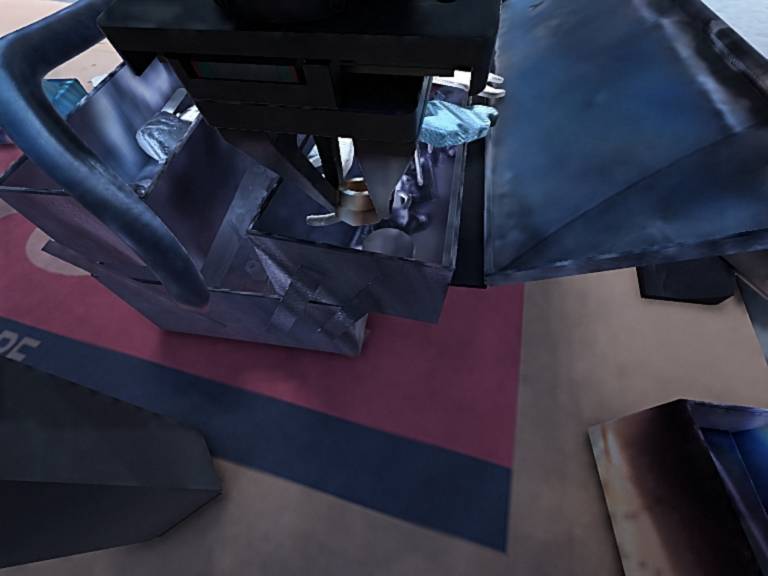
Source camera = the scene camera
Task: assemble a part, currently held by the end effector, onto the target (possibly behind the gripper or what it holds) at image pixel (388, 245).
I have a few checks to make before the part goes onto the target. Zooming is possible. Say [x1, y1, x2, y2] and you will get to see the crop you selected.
[280, 140, 450, 310]
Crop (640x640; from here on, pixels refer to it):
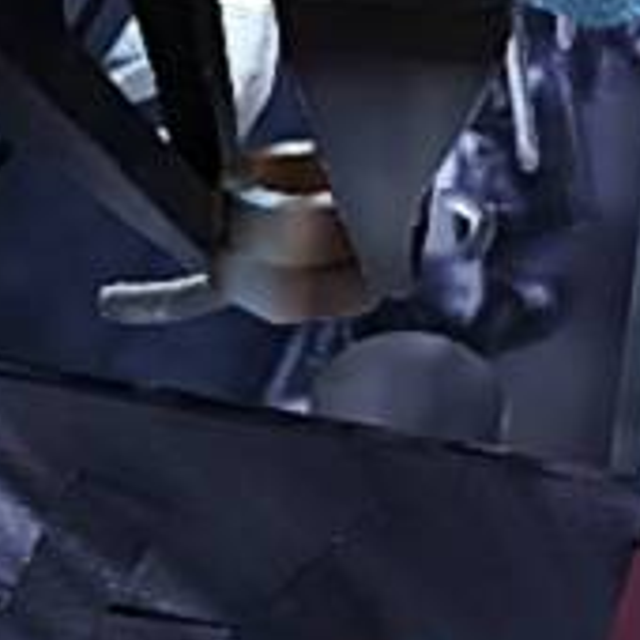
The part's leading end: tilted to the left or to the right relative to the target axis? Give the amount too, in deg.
Left, 1°
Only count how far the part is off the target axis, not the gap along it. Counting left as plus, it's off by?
15.1 mm
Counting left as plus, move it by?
-15.1 mm
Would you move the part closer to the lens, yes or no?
Yes
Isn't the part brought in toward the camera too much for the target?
No
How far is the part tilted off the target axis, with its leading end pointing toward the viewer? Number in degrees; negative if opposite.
15
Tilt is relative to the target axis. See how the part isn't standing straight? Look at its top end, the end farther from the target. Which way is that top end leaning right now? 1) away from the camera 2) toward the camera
1
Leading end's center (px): (304,279)
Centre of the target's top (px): (408,397)
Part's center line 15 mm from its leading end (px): (300,180)
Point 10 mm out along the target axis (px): (408,353)
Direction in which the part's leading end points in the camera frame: [-0.02, 0.75, 0.66]
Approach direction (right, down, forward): [0.00, 0.55, 0.83]
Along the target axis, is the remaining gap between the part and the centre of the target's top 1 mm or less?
No
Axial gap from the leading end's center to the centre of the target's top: 1.95 cm
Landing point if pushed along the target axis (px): (311,370)
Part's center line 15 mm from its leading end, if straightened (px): (297,197)
